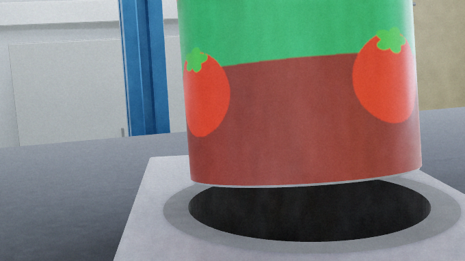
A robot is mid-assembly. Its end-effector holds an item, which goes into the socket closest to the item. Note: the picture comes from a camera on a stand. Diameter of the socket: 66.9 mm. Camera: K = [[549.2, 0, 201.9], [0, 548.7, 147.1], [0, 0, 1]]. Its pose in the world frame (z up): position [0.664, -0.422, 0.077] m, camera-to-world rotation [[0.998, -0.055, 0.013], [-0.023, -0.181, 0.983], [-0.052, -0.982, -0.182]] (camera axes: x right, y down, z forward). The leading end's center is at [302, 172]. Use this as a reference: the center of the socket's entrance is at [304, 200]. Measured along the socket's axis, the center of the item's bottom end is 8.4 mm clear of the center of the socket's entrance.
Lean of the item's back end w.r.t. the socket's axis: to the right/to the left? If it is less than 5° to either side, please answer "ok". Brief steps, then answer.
Leading end at [302, 172]
30 mm back along its center line: [294, 66]
If it were straight, that would be at [300, 65]
The difference has a component of 5.4 px to the left
At about 3.66 px/mm, that's 5.4 / 3.66 = 1.5 mm
Its back end leans asin(1.5 / 30) = 3° that way, so its leading end points to the right
Answer: ok

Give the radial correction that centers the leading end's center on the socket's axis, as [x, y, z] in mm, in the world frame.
[0.6, 0.0, 0.0]

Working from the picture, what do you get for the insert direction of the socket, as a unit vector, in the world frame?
[0.00, 0.00, -1.00]

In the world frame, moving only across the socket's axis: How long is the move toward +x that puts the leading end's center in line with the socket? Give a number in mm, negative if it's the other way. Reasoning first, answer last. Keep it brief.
Move to the right ≈ 0.6 mm, along [0.98, -0.20, 0.00]
Move away from the viewer ≈ 0.1 mm, along [0.20, 0.98, 0.00]
x: 0.6 × 0.98 + 0.1 × 0.2 = 0.6 mm
Answer: 0.6

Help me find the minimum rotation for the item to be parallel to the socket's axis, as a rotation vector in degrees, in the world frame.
[8, 1, 0]

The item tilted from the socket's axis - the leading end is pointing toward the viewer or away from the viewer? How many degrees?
toward, 7°

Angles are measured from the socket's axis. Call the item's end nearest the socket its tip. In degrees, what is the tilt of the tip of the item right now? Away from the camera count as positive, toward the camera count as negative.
-7°

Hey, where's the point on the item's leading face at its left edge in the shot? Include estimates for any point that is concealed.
[192, 178]

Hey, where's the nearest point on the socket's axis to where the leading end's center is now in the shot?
[304, 171]

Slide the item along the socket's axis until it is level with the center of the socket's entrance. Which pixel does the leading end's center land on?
[302, 200]
